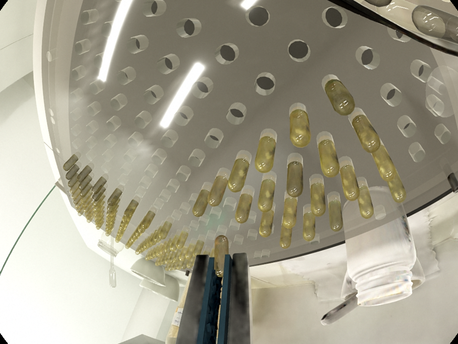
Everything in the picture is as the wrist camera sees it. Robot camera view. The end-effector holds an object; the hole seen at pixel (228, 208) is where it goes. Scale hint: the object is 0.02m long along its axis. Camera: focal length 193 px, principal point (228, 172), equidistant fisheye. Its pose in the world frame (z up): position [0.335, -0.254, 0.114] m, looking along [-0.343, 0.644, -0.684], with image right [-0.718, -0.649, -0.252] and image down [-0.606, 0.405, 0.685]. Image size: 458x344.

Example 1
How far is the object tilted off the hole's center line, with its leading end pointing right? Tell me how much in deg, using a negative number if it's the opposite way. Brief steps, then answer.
Leading end at (221, 235)
10 mm back along its center line: (221, 256)
If it were straight, that would be at (215, 255)
The difference has a component of 6.2 px right
At about 2.34 px/mm, that's 6.2 / 2.34 = 2.6 mm
Its back end leans asin(2.6 / 10) = 15° that way, so its leading end points left
Answer: -15
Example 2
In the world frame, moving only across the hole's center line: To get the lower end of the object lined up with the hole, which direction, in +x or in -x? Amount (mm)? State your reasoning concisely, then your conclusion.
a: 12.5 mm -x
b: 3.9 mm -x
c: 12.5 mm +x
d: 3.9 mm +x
Move right ≈ -0.8 mm, along [-0.84, -0.54, 0.00]
Move away from the camera ≈ 8.4 mm, along [-0.54, 0.84, 0.00]
x: -0.8 × -0.84 + 8.4 × -0.54 = -3.9 mm
Answer: b
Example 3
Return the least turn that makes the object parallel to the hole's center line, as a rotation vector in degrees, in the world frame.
[-11, 11, 0]
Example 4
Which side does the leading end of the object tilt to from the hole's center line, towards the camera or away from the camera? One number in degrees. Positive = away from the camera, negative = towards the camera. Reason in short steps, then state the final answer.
Leading end at (221, 235)
10 mm back along its center line: (221, 256)
If it were straight, that would be at (215, 255)
The difference has a component of 0.3 px towards the camera
At about 0.73 px/mm, that's 0.3 / 0.73 = 0.4 mm
Its back end leans asin(0.4 / 10) = 2° that way, so its leading end points away from the camera
Answer: 2
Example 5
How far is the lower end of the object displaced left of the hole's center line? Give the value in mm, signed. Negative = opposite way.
-0.8
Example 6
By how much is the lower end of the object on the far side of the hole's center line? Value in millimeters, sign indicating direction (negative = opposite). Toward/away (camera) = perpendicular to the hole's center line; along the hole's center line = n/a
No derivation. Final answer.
-8.4
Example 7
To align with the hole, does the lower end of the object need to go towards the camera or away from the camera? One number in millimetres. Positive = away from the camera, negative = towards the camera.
8.4
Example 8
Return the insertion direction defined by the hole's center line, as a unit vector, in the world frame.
[0.00, 0.00, -1.00]
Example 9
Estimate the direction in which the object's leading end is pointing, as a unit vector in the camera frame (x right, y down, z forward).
[-0.02, -0.71, 0.71]
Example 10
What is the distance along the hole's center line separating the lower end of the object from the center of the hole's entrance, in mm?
21.0 mm
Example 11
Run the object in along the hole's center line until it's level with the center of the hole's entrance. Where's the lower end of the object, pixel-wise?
(232, 200)
